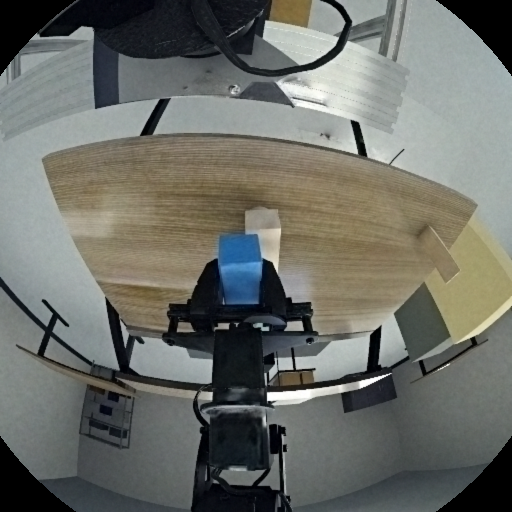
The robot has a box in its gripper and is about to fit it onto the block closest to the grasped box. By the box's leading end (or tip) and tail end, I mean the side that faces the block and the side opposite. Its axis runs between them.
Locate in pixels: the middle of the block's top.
(263, 255)
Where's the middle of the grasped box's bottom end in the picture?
(239, 261)
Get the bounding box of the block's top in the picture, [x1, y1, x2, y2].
[244, 228, 281, 277]
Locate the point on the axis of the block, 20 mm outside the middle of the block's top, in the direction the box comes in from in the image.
(264, 272)
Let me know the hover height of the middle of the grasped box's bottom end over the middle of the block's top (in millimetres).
16.2
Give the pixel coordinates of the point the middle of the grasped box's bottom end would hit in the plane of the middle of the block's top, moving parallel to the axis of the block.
(240, 248)
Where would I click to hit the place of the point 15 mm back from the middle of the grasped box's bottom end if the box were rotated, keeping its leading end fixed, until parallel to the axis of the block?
(239, 275)
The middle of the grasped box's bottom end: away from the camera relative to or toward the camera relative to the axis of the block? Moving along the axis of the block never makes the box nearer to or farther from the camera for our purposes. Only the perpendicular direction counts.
Toward
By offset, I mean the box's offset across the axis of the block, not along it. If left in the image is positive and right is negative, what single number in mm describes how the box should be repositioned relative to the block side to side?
-20.6 mm
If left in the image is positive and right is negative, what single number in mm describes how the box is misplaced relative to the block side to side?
+20.6 mm
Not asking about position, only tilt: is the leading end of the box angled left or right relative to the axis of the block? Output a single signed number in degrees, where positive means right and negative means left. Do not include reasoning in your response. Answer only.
-1
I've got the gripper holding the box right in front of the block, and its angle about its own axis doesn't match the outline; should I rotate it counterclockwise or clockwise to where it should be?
Rotate it 3° counterclockwise.
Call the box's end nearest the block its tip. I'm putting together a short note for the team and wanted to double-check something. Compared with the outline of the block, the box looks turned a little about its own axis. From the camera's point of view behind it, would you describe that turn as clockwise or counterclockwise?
Clockwise
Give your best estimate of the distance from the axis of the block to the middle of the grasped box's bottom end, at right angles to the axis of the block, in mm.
22.9
